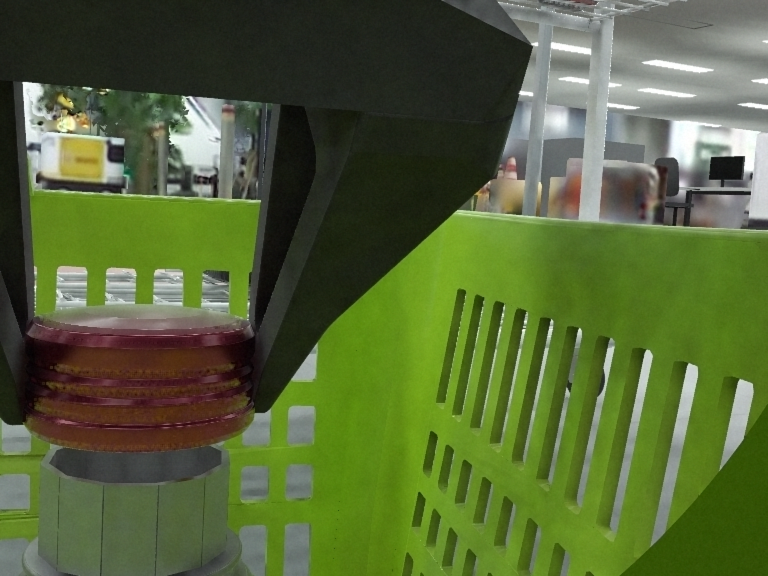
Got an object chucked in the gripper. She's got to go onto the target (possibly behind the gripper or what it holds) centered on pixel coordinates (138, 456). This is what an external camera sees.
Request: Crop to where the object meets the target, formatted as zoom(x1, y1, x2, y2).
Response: zoom(10, 256, 330, 576)
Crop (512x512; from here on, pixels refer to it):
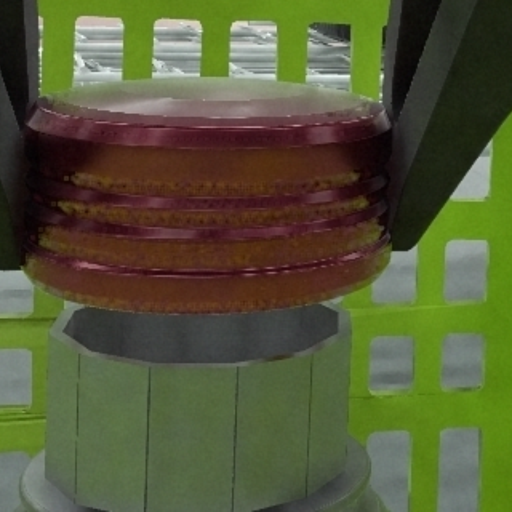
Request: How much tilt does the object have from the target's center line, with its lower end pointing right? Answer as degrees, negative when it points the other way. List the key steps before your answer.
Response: Lower end at [209, 269]
20 mm back along its center line: [216, 89]
If it were straight, that would be at [215, 88]
The difference has a component of 0.1 px right
At about 9.55 px/mm, that's 0.1 / 9.55 = 0.0 mm
Its top leans asin(0.0 / 20) = 0° that way
Answer: 0
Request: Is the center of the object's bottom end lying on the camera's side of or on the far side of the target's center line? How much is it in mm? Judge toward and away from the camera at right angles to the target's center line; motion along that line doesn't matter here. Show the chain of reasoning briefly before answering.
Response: Lower end at [209, 269], target at [205, 321]
Gap along the axis ≈ 7.1 mm
Pushed straight on, it lands at [207, 332]
Its miss has a component of 11.8 px towards the camera
Scale that way ≈ 2.59 px/mm
Offset = 11.8 / 2.59 = 4.6 mm
Answer: camera's side, 4.6 mm
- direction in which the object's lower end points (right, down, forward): [-0.06, 0.99, 0.10]
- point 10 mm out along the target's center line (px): [208, 234]
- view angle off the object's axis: 75°
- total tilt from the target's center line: 0°
